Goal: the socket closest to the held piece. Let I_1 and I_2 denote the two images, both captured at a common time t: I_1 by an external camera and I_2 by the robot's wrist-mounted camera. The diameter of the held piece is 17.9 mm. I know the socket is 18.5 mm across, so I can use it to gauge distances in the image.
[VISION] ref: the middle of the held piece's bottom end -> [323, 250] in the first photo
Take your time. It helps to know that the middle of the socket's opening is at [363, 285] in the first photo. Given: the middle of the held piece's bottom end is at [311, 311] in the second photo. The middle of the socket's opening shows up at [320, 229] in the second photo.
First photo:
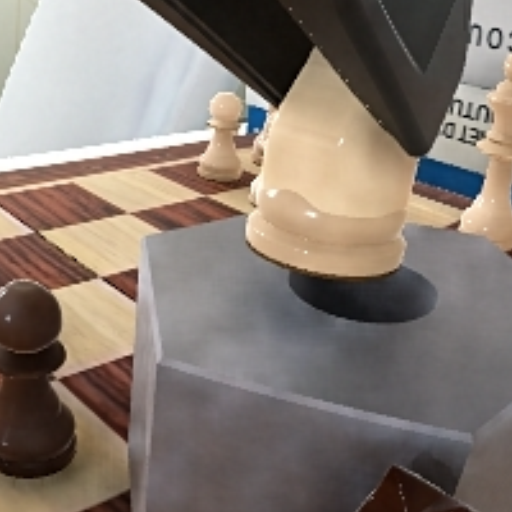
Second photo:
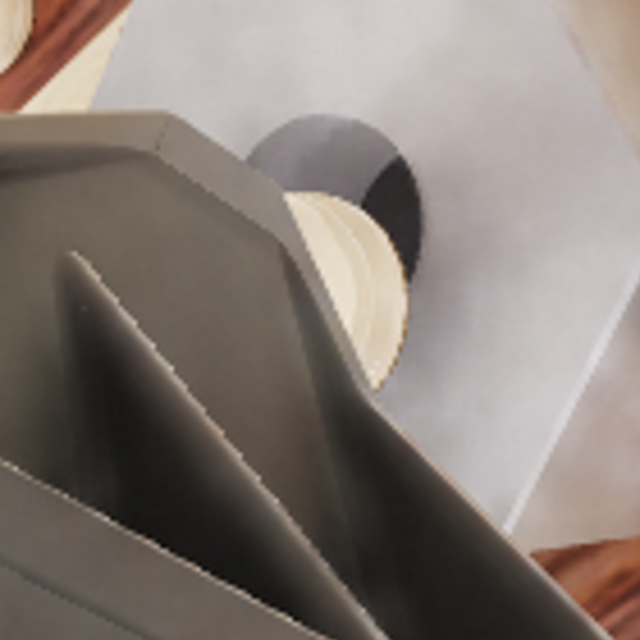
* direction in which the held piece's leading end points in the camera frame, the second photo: [0.57, 0.06, 0.82]
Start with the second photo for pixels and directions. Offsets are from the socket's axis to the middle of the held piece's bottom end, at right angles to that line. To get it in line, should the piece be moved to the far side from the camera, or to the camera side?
To the far side from the camera, 3.3 mm.
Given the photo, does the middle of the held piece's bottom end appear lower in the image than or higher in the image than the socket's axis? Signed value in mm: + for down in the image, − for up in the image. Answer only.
6.5
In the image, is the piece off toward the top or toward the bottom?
Bottom
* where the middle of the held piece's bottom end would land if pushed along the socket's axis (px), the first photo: [315, 296]
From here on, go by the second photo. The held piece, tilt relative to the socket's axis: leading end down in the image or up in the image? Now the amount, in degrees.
3° down
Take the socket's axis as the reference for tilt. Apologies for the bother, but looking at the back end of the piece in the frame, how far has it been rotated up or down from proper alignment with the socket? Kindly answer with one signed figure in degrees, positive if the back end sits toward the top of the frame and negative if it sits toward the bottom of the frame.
+3°
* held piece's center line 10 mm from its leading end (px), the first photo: [339, 163]
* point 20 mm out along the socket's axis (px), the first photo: [390, 124]
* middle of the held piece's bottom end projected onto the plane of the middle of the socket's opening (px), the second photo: [349, 313]
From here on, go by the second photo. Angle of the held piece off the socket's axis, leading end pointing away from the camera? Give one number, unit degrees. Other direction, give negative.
-4
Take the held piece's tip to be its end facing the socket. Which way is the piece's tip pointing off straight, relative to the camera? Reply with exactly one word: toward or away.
toward
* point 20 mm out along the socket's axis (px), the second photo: [182, 212]
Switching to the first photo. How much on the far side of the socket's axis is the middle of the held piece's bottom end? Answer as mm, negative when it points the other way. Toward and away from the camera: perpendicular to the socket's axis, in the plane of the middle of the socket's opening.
-4.9
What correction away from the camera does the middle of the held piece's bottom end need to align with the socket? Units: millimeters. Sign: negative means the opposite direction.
4.9
